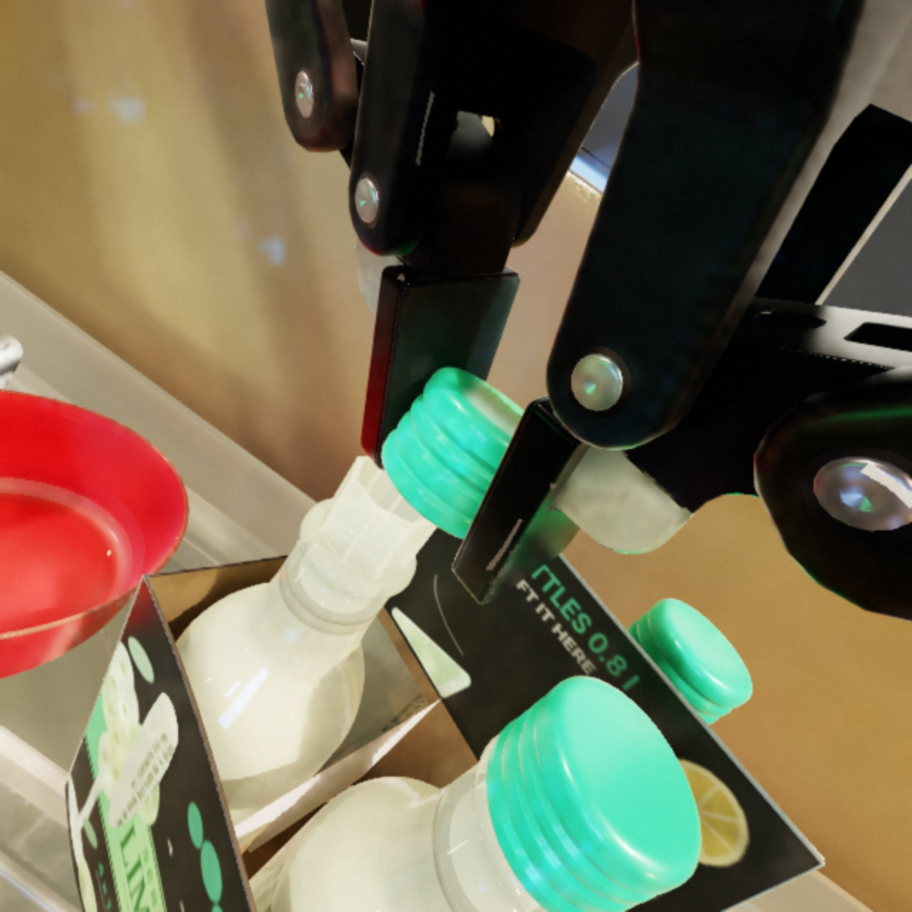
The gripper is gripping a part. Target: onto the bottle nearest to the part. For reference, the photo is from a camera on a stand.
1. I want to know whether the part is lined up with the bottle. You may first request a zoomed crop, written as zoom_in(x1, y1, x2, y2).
zoom_in(270, 390, 580, 700)
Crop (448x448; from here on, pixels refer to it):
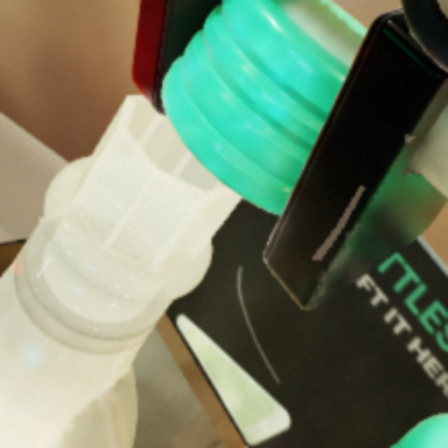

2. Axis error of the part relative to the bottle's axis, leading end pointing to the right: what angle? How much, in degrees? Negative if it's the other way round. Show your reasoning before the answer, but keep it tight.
Leading end at (249,143)
10 mm back along its center line: (299,81)
If it were straight, that would be at (295,81)
The difference has a component of 3.9 px to the right
At about 8.77 px/mm, that's 3.9 / 8.77 = 0.4 mm
Its top leans asin(0.4 / 10) = 2° that way, so its leading end points to the left
=> -2

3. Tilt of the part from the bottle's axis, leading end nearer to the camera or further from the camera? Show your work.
If it were straight, the part would be seen about 61° from end-on
It's seen about 66° from end-on
Its top leans 66 - 61 = 5° further from the camera, so its leading end points nearer to the camera
=> nearer

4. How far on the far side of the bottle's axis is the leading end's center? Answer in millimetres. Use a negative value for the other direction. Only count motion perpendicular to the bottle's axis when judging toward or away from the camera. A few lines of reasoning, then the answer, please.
Leading end at (249,143), bottle at (187,142)
Gap along the axis ≈ 8.6 mm
Pushed straight on, it lands at (214,192)
Its miss has a component of 25.0 px nearer to the camera
Scale that way ≈ 4.3 px/mm
Offset = 25.0 / 4.3 = 5.8 mm
=> -5.8
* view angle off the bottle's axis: 58°
